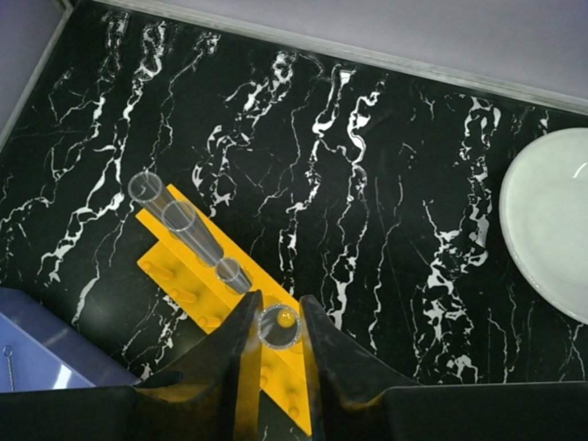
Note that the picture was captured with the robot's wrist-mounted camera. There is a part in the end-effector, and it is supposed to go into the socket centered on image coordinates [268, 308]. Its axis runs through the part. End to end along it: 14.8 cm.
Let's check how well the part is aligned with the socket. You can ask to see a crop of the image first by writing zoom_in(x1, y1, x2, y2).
zoom_in(250, 260, 360, 370)
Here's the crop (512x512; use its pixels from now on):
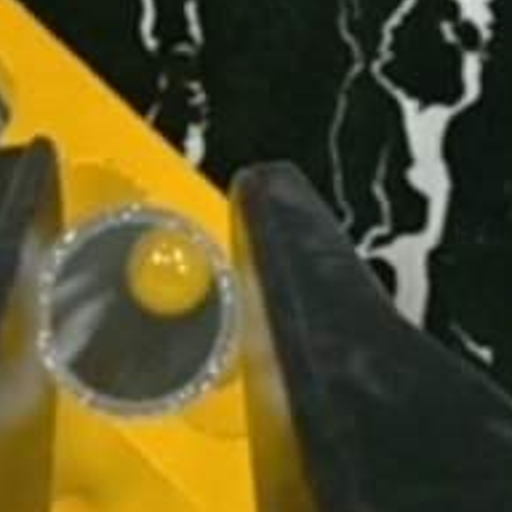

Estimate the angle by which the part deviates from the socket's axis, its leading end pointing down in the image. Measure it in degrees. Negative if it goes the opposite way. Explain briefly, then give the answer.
Leading end at [170, 268]
50 mm back along its center line: [163, 276]
If it were straight, that would be at [176, 260]
The difference has a component of 15.5 px down in the image
At about 8.08 px/mm, that's 15.5 / 8.08 = 1.9 mm
Its rear end leans asin(1.9 / 50) = 2° that way, so its leading end points up in the image
Answer: -2

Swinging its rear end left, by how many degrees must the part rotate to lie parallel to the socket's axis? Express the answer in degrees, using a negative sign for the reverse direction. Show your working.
Leading end at [170, 268]
50 mm back along its center line: [163, 276]
If it were straight, that would be at [176, 260]
The difference has a component of 12.5 px left
At about 7.78 px/mm, that's 12.5 / 7.78 = 1.6 mm
Its rear end leans asin(1.6 / 50) = 2° that way, so its leading end points right
Answer: -2

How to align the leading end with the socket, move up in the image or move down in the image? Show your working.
Leading end at [170, 268], socket at [86, 227]
Gap along the axis ≈ 14.5 mm
Pushed straight in, it lands at [168, 270]
Its miss has a component of 42.2 px down in the image
Scale that way ≈ 6.28 px/mm
Offset = 42.2 / 6.28 = 6.7 mm
Answer: up
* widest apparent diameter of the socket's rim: 138 px
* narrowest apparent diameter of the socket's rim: 131 px
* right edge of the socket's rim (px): [153, 227]
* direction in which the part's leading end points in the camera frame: [0.00, 0.23, 0.97]
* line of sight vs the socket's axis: 3°
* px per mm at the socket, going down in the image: 6.2
